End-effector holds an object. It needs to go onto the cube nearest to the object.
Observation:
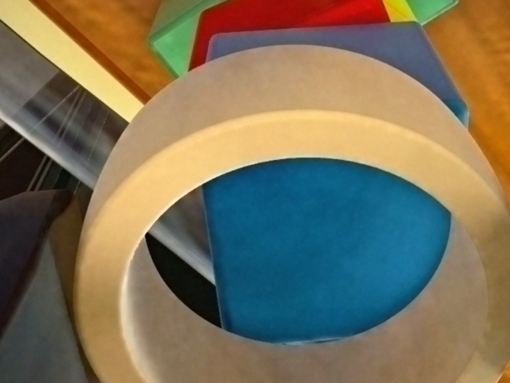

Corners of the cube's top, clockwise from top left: (188, 123), (473, 103), (461, 333), (223, 354)
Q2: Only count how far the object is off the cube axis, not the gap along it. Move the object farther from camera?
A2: Yes
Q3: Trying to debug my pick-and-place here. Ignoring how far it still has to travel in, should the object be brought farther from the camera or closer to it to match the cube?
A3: Farther
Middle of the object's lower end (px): (300, 226)
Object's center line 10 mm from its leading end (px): (306, 285)
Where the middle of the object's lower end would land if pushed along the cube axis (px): (299, 213)
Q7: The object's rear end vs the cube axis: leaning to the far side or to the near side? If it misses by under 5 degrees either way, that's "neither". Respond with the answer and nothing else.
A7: neither
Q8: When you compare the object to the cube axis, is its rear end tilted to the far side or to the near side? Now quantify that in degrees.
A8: Far side, 1 degree
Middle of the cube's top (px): (338, 238)
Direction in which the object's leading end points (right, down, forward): [-0.11, -0.50, 0.86]
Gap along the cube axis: 0.003 m
